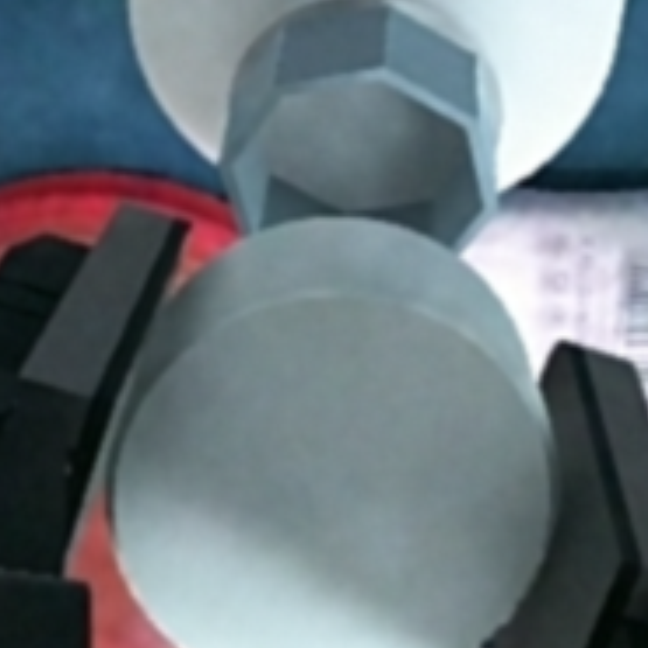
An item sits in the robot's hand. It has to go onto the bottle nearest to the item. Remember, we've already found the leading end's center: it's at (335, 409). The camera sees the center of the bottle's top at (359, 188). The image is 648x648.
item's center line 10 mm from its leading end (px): (334, 461)
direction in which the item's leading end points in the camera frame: [-0.05, -0.16, 0.98]
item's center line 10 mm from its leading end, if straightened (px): (327, 494)
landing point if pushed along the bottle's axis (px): (354, 209)
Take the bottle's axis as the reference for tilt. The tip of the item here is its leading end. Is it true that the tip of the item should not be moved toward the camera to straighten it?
No
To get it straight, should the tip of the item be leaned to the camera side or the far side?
Lean it 19° to the camera side.
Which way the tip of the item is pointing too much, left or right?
It points too much to the left.
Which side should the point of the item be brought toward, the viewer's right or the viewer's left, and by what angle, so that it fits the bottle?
The viewer's right, 2°
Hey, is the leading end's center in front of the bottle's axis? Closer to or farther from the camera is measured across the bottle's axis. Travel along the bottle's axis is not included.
no
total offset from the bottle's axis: 2.9 mm
